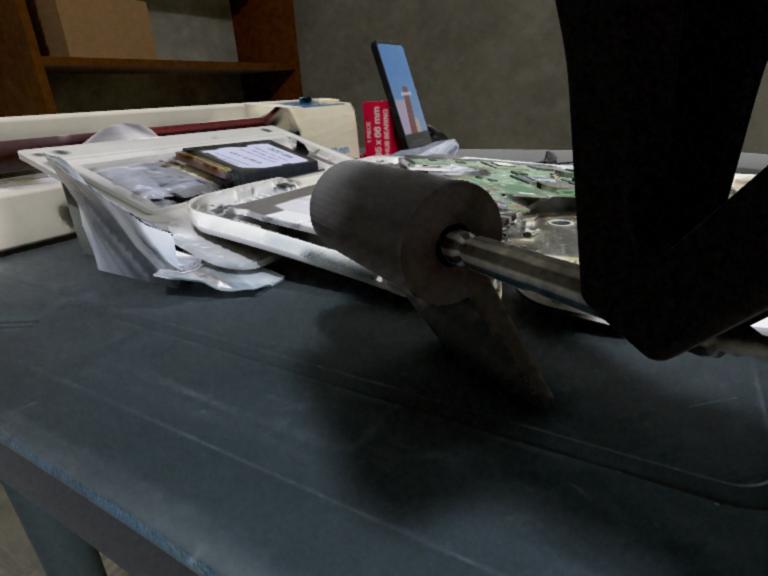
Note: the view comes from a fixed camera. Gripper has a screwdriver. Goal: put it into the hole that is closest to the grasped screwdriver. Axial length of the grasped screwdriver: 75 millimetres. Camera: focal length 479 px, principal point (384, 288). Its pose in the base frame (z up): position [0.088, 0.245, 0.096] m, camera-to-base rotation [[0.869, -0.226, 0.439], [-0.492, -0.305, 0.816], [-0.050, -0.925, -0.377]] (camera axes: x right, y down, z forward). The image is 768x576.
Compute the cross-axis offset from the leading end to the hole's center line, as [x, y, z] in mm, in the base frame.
[0.7, 0.0, -0.3]

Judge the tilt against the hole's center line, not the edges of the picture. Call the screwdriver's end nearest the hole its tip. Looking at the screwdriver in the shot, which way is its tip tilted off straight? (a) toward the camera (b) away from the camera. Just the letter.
b

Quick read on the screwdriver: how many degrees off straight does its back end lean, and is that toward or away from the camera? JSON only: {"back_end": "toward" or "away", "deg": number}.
{"back_end": "toward", "deg": 5}

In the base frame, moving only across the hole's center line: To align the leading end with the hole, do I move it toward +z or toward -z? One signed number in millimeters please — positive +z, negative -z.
0

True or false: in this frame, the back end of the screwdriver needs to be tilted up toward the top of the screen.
False

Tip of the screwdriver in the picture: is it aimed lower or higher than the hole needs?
lower

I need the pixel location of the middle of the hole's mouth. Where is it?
(454, 245)

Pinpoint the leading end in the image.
(453, 245)

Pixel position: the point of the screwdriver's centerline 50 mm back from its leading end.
(645, 308)

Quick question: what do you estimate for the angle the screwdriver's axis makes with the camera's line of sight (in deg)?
35°

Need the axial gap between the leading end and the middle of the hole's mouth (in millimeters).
0 mm

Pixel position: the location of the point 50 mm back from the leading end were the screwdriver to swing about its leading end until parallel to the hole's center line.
(658, 323)

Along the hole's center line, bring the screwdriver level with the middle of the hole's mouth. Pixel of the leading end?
(452, 245)
